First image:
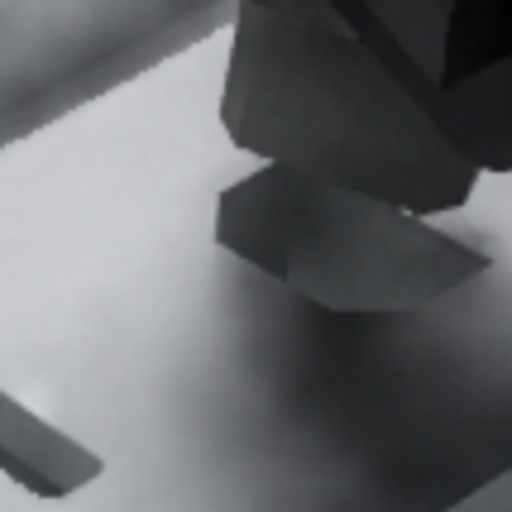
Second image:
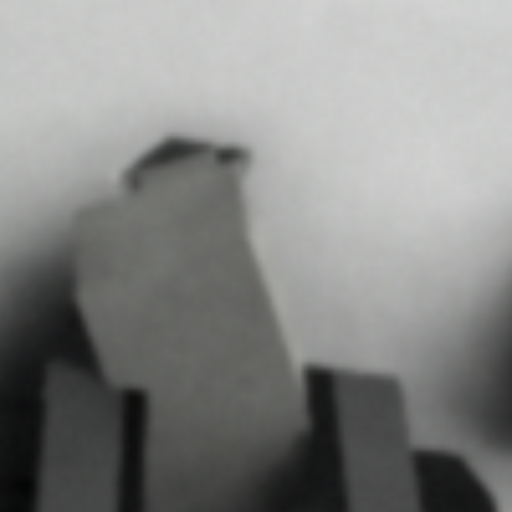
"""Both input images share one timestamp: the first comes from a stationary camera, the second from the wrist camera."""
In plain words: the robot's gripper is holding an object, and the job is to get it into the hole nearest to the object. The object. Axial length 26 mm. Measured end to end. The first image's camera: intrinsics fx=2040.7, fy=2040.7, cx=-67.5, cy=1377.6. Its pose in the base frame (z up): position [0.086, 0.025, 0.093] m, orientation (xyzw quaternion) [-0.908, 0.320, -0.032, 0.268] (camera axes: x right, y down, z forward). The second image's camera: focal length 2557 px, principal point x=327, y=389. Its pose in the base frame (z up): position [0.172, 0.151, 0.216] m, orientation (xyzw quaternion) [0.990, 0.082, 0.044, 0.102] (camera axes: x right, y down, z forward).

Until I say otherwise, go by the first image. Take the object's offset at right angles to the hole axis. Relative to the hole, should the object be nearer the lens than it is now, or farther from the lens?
Nearer
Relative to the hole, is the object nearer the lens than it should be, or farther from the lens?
Farther
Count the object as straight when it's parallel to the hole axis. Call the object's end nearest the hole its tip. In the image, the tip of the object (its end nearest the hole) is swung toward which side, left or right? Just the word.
left
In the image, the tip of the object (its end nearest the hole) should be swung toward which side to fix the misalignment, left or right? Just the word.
right
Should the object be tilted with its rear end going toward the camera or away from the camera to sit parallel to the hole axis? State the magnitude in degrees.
7 deg away
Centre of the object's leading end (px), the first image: x=350, y=141
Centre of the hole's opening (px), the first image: x=331, y=237
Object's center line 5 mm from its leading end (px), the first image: x=371, y=63
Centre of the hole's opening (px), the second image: x=167, y=255
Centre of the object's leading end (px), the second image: x=195, y=259
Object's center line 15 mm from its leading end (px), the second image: x=203, y=336
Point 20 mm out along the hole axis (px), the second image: x=170, y=300
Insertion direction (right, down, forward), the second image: [-0.07, -0.21, 0.98]
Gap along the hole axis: 5 mm
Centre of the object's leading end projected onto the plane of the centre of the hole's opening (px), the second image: x=194, y=249
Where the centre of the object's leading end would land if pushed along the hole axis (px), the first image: x=346, y=219
